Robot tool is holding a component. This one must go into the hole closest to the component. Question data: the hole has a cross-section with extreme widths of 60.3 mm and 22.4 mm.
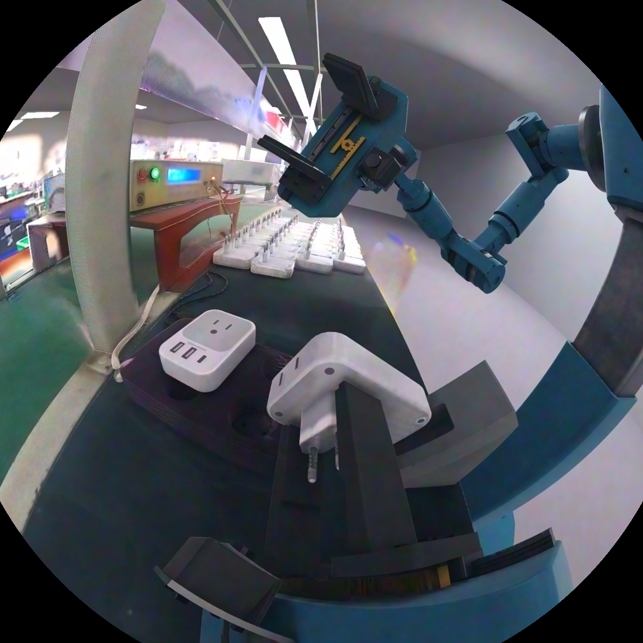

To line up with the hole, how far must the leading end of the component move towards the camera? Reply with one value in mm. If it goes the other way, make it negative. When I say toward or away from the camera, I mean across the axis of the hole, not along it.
2

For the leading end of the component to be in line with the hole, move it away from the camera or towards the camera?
towards

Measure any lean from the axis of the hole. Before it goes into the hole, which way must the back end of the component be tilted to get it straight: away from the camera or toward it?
The back end must be tilted 11° toward the camera.

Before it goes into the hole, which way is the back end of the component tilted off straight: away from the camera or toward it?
The back end is tilted 11° away from the camera.

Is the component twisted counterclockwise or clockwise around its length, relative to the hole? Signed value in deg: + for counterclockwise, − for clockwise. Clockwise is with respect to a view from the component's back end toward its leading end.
0

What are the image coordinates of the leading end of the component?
(399, 427)

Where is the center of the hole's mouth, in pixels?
(411, 434)

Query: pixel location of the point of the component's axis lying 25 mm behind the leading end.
(373, 415)

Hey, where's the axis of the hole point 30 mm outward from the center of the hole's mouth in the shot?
(390, 422)

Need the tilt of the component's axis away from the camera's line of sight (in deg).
44

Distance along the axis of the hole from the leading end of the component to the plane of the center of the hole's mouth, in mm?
16 mm

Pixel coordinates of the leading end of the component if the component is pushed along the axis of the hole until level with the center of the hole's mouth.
(409, 433)

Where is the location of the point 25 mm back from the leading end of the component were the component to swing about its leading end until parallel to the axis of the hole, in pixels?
(379, 415)
